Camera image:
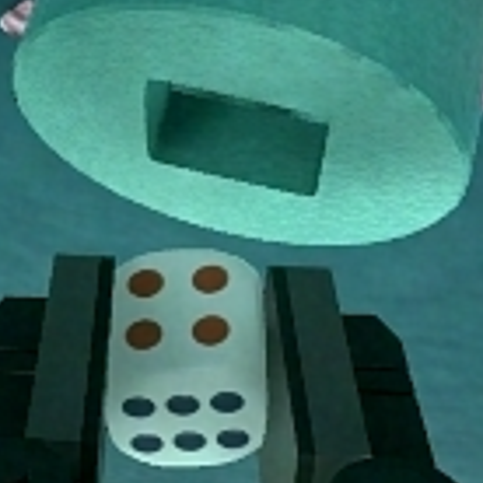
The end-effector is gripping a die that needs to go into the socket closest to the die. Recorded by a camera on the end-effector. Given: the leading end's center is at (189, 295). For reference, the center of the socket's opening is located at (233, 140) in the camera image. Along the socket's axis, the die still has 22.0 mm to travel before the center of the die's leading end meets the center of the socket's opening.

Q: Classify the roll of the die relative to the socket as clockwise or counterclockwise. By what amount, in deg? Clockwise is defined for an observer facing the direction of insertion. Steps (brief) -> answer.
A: Across its leading end, its midline runs from (114, 298) to (265, 291)
Matched to the socket, that would run from (113, 290) to (265, 299)
So it's rolled about 9° counterclockwise
Answer: 9° counterclockwise
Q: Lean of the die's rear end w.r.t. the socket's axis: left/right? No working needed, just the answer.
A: right
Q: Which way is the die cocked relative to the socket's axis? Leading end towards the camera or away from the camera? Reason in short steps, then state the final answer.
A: If it were straight, the die would be seen about 69° from end-on
It's seen about 50° from end-on
Its rear end leans 69 - 50 = 19° towards the camera, so its leading end points away from the camera
Answer: away
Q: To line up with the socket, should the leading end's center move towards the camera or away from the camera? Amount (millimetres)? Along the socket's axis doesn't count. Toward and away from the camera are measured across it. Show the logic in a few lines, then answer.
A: Leading end at (189, 295), socket at (233, 140)
Gap along the axis ≈ 22.0 mm
Pushed straight in, it lands at (233, 131)
Its miss has a component of 8.7 px towards the camera
Scale that way ≈ 3.7 px/mm
Offset = 8.7 / 3.7 = 2.4 mm
Answer: 2.4 mm away
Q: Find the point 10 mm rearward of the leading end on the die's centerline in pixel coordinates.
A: (186, 364)
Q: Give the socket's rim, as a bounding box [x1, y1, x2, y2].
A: [143, 76, 331, 199]
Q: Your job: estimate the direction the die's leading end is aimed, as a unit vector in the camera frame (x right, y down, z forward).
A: [0.06, -0.68, 0.73]
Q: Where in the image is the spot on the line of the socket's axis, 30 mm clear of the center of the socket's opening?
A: (173, 366)
